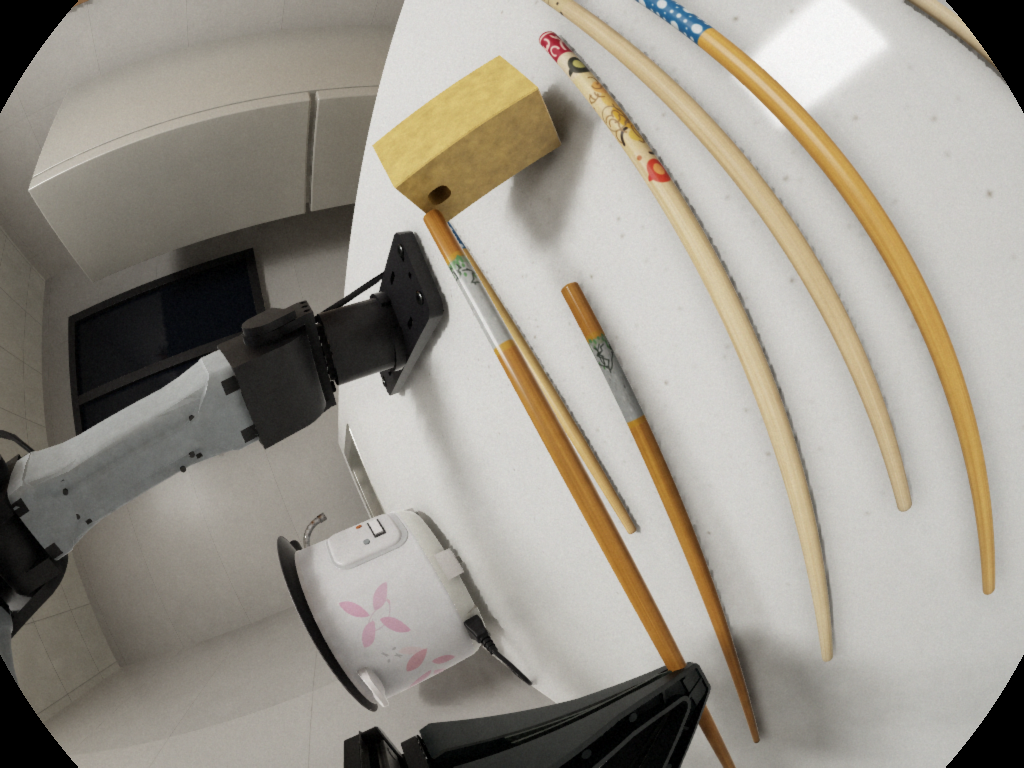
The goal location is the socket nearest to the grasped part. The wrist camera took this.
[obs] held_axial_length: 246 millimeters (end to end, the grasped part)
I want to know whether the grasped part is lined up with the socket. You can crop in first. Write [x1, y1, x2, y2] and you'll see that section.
[370, 140, 500, 270]
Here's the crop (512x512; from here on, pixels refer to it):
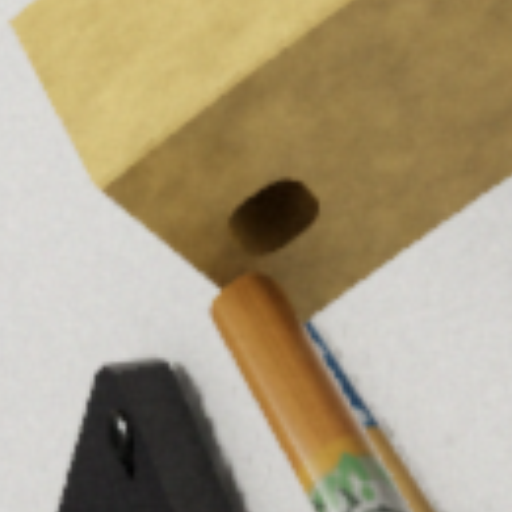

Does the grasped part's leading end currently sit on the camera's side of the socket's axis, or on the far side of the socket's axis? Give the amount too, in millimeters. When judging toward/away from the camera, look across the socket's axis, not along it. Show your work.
Leading end at [244, 297], socket at [273, 217]
Gap along the axis ≈ 2.2 mm
Pushed straight in, it lands at [235, 282]
Its miss has a component of 36.3 px away from the camera
Scale that way ≈ 7.2 px/mm
Offset = 36.3 / 7.2 = 5.0 mm
Answer: far side, 5.0 mm

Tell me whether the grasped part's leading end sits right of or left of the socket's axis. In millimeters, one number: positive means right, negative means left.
-5.8
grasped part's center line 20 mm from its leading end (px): [332, 456]
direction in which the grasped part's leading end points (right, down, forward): [-0.46, -0.86, 0.22]
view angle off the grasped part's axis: 50°
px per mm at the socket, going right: 11.4
